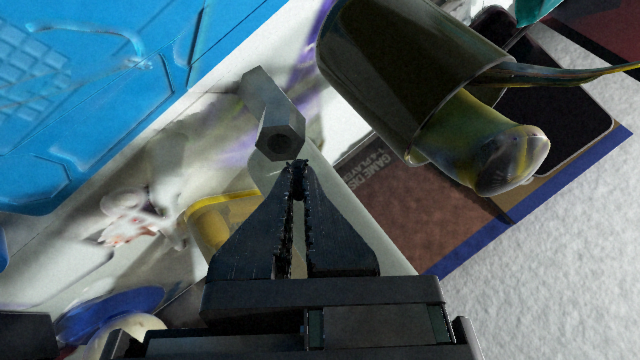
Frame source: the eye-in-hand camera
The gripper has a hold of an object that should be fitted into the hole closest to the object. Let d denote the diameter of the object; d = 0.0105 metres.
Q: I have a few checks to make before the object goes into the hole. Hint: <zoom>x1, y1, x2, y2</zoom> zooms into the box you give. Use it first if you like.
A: <zoom>250, 110, 360, 220</zoom>
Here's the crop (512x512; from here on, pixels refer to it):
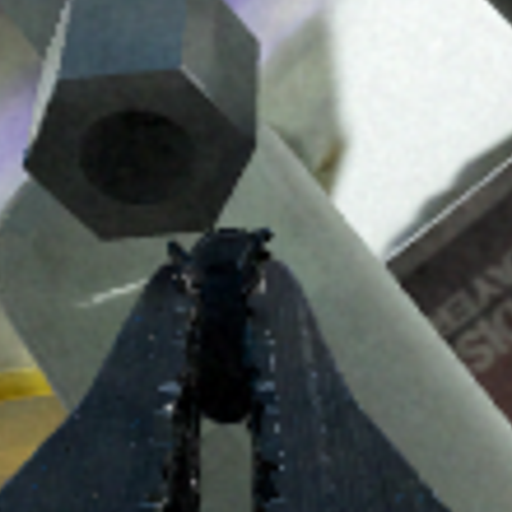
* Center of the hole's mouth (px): (138, 158)
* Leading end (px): (230, 265)
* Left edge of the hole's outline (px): (78, 153)
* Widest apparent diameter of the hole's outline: 120 px
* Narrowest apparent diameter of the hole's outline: 94 px
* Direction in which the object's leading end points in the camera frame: [-0.03, -0.55, 0.84]
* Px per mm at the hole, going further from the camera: 6.5
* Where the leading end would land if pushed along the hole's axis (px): (232, 212)
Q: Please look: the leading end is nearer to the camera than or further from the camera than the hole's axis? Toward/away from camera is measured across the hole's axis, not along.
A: Further
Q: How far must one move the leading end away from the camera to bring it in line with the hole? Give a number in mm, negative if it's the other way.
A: -7.3
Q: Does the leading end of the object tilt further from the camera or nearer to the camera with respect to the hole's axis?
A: Further
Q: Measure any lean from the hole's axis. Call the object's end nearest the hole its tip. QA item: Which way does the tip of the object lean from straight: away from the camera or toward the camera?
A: The tip leans 10° away from the camera.
